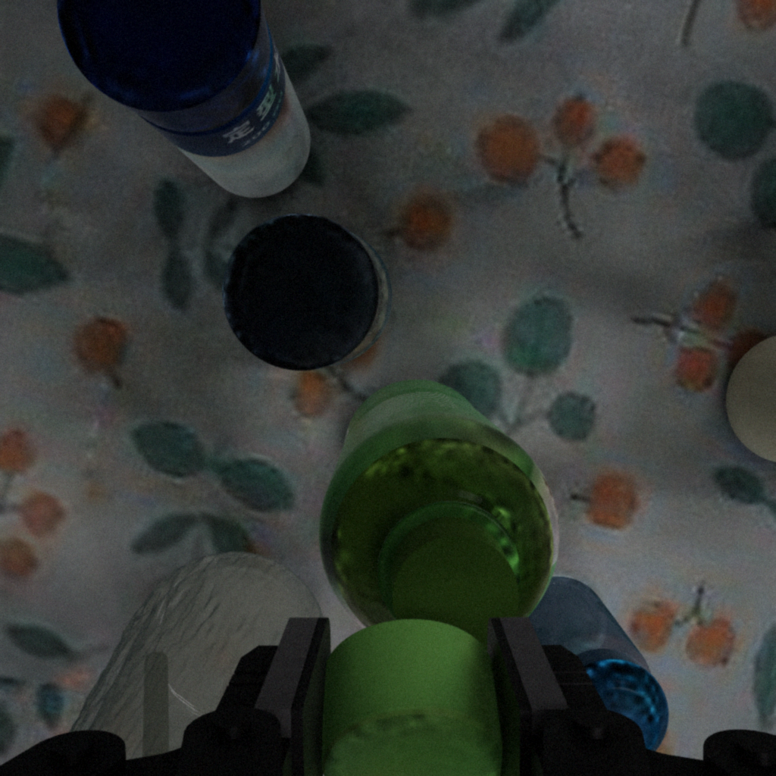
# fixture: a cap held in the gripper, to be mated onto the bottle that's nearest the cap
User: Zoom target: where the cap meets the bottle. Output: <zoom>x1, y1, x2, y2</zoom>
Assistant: <zoom>200, 346, 630, 776</zoom>
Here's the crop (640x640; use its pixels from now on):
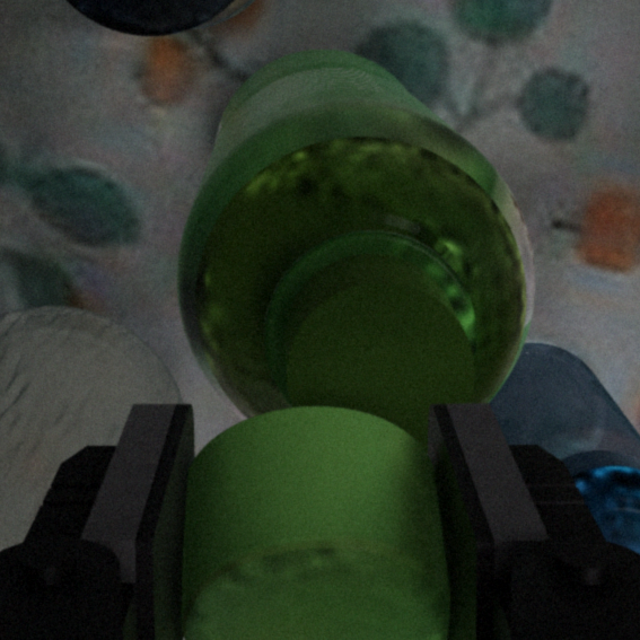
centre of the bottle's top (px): (380, 375)
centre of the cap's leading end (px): (310, 489)
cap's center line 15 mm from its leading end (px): (316, 607)
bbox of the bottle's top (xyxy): [286, 282, 475, 466]
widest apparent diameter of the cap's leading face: 252 px
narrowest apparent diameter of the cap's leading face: 160 px
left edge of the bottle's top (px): (286, 390)
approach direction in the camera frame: [-0.01, -0.08, 1.00]
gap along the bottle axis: 29 mm
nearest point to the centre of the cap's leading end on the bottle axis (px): (401, 456)
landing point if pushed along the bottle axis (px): (303, 403)
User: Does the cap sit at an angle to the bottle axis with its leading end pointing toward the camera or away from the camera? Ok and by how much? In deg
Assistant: toward, 29°
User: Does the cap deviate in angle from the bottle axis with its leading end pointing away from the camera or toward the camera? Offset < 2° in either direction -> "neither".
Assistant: toward
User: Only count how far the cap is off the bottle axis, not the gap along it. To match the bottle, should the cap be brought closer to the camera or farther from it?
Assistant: Closer
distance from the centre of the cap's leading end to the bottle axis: 11 mm
